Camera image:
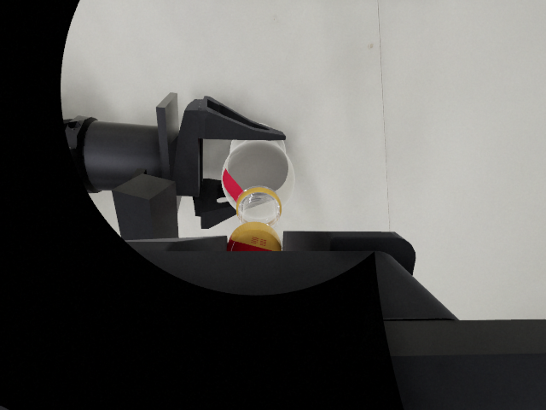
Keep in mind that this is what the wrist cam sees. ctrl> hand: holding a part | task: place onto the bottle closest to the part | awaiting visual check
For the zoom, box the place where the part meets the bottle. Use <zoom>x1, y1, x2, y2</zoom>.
<zoom>210, 170, 330, 290</zoom>
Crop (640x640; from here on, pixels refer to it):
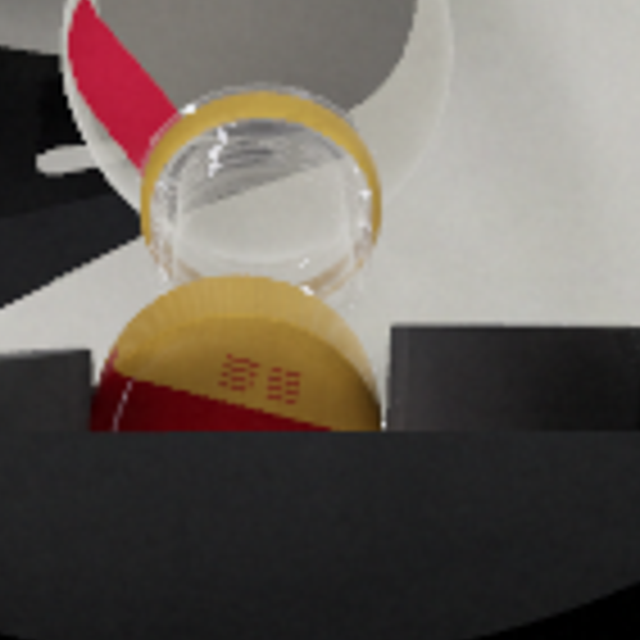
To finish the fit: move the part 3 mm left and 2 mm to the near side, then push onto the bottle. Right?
No. That move goes the wrong way. Tilt the part's rear end 17° to the far side, pivoting on its leading end. Move the part 3 mm right and 2 mm to the near side. Then push it straight on.
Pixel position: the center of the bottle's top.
(263, 267)
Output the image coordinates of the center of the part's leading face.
(237, 408)
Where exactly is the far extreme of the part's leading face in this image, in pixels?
(236, 536)
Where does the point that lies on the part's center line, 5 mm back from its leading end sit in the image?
(237, 428)
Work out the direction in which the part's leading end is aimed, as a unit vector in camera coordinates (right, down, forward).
[-0.06, -0.24, 0.97]
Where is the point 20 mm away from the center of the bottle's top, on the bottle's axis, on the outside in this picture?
(263, 372)
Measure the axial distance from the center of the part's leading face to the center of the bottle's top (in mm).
24
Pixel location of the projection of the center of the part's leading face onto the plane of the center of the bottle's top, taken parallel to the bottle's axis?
(240, 280)
